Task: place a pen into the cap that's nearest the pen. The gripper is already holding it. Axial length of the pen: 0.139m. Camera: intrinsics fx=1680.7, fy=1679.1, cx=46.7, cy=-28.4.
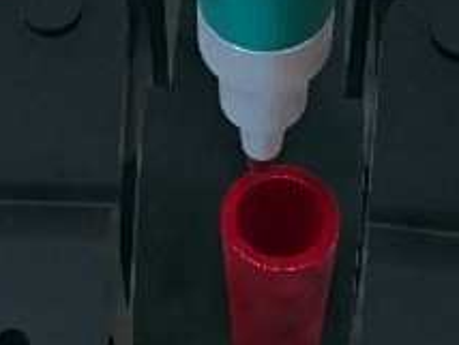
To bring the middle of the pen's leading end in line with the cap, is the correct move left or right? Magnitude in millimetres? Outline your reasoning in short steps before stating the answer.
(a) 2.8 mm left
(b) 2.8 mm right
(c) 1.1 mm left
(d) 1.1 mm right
Leading end at (261, 167), cap at (280, 216)
Gap along the axis ≈ 11.1 mm
Pushed straight in, it lands at (260, 204)
Its miss has a component of 19.7 px left
Scale that way ≈ 7.08 px/mm
Offset = 19.7 / 7.08 = 2.8 mm
Answer: b

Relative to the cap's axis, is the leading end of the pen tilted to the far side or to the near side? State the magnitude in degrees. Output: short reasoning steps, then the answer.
If it were straight, the pen would be seen about 28° from end-on
It's seen about 27° from end-on
Its back end leans 28 - 27 = 1° to the near side, so its leading end points to the far side
Answer: Far side, 1 degree

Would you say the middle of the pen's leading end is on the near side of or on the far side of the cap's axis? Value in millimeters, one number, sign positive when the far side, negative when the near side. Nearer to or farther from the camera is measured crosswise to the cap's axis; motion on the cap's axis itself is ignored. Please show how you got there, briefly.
Leading end at (261, 167), cap at (280, 216)
Gap along the axis ≈ 11.1 mm
Pushed straight in, it lands at (260, 204)
Its miss has a component of 11.4 px to the far side
Scale that way ≈ 6.33 px/mm
Offset = 11.4 / 6.33 = 1.8 mm
Answer: 1.8

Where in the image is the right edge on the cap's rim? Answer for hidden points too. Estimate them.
(324, 218)

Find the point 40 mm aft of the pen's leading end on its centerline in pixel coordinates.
(265, 12)

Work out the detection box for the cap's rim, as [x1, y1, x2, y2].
[236, 178, 324, 256]

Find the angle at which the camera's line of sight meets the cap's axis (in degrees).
26 degrees

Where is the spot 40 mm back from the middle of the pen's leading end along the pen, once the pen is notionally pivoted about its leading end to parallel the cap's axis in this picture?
(263, 8)

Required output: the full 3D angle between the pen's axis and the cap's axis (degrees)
1 degree
